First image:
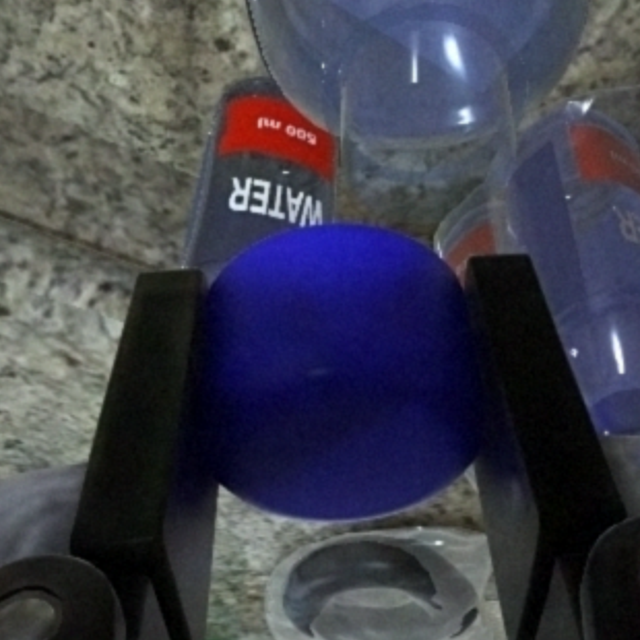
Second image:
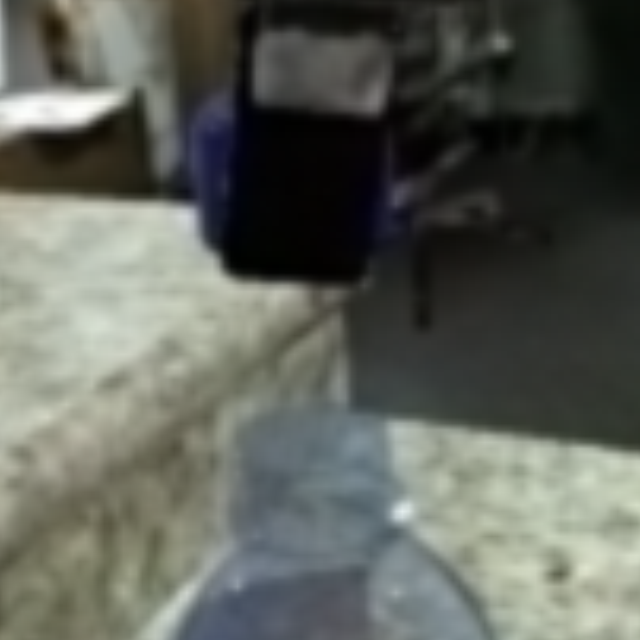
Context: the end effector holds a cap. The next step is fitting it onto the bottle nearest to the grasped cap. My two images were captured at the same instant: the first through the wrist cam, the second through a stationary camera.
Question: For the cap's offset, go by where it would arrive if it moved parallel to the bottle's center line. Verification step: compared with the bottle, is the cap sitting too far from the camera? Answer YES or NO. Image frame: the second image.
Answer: YES
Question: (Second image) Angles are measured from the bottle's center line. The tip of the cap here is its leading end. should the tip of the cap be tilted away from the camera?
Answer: no
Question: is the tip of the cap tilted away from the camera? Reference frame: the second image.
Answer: yes
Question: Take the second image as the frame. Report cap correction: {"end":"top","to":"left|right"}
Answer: {"end":"top","to":"left"}
